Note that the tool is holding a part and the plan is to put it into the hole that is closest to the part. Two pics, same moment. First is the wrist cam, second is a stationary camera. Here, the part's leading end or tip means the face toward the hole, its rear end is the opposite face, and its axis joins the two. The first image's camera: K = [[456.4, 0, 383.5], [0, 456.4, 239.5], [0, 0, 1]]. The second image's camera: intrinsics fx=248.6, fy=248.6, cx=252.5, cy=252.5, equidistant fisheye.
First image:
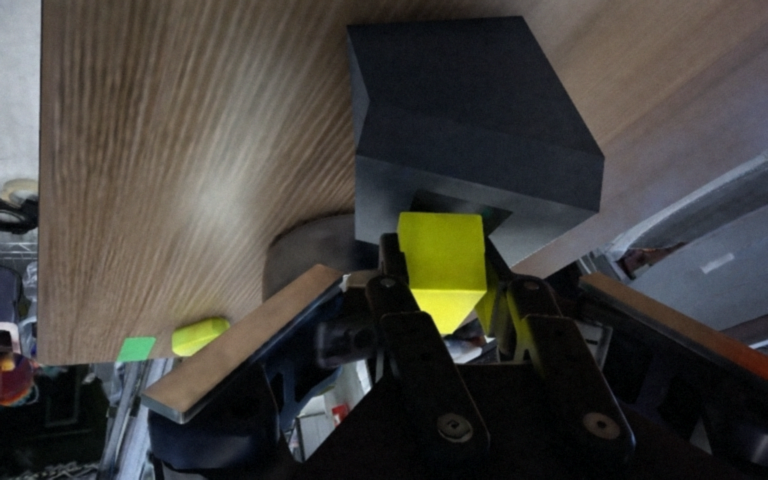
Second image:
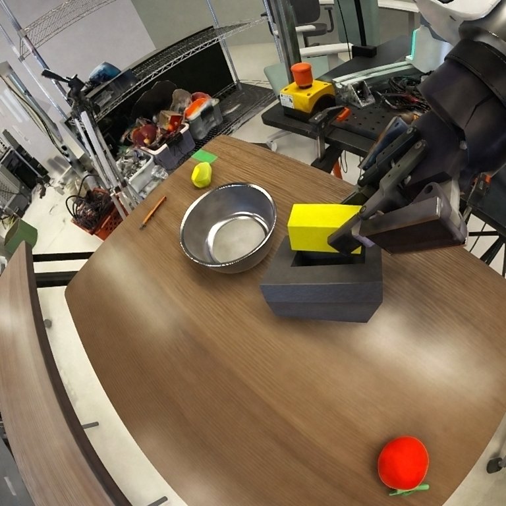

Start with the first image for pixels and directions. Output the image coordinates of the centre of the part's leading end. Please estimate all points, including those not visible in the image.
[428, 246]
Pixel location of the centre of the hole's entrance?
[447, 227]
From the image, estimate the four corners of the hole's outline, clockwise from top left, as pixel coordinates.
[416, 188], [514, 211], [468, 254], [399, 238]
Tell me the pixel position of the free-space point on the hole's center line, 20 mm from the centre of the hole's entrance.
[438, 272]
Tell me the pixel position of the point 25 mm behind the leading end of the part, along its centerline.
[431, 305]
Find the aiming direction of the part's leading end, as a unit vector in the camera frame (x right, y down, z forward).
[0.00, -0.90, 0.43]
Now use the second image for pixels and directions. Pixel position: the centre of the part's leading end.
[327, 240]
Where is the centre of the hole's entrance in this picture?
[329, 253]
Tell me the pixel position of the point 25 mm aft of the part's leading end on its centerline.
[326, 218]
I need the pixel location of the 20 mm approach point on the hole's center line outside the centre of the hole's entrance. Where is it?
[325, 234]
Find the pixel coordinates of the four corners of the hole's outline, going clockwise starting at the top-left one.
[299, 245], [365, 240], [365, 263], [290, 266]
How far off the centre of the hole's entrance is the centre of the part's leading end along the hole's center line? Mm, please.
9.9 mm
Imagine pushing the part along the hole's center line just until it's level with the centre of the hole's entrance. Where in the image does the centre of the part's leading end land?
[329, 249]
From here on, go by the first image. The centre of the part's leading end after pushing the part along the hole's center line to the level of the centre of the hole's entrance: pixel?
[433, 224]
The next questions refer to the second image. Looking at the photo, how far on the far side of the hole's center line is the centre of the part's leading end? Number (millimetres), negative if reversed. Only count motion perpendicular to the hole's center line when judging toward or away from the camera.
+5.9
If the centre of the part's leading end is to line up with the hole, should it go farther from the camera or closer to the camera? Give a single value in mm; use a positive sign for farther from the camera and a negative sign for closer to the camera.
-5.9
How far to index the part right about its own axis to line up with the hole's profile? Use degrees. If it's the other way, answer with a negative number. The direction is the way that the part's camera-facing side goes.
-1
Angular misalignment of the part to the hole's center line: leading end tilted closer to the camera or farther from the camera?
Farther
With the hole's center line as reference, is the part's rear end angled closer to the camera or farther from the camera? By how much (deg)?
Closer, 14 degrees
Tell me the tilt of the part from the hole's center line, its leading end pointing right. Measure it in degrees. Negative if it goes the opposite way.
-7
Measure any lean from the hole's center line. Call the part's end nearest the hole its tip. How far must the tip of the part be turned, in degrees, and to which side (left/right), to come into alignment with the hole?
7 degrees, right
